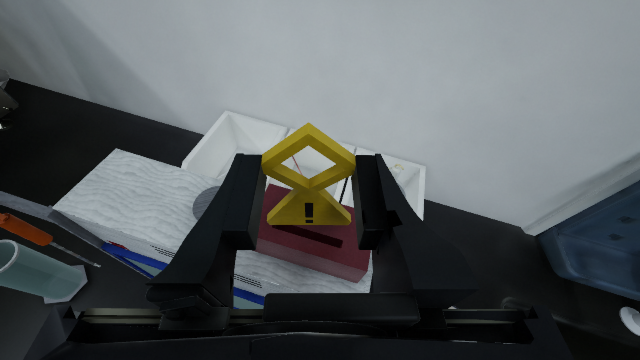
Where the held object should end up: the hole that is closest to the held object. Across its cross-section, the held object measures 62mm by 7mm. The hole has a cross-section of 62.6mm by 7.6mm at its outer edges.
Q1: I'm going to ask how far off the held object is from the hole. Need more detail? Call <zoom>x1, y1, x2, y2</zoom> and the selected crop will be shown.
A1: <zoom>210, 90, 420, 300</zoom>
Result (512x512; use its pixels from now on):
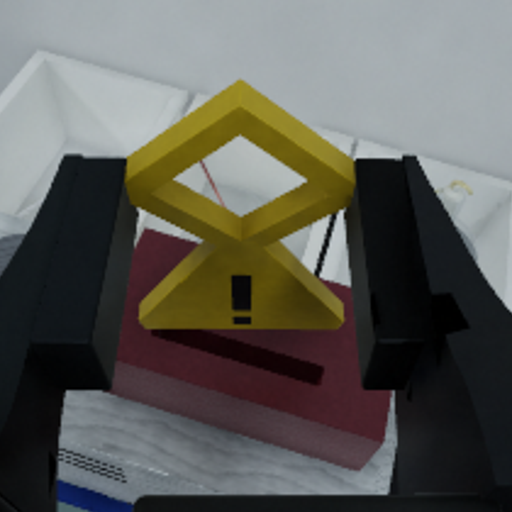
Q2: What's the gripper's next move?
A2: Tilt the held object's back end 3 deg right and 3 deg away from the camera, pivoting on its bottom. Roll it 16 deg clockwise, as seen from its back end. Shift the held object 2.8 mm away from the camera. Then push it straight in.
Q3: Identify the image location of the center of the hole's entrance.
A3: (237, 350)
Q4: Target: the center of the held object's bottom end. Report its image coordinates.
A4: (242, 319)
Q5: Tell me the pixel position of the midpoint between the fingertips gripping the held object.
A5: (241, 186)
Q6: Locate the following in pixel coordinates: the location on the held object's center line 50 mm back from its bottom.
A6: (241, 235)
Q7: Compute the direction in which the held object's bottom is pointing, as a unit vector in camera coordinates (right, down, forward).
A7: [-0.03, 0.55, 0.84]
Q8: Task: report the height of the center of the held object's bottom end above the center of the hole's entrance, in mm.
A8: 30.4 mm
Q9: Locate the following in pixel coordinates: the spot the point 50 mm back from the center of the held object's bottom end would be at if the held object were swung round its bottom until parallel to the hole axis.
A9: (254, 228)
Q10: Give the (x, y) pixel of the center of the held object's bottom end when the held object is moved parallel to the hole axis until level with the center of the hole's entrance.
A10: (237, 358)
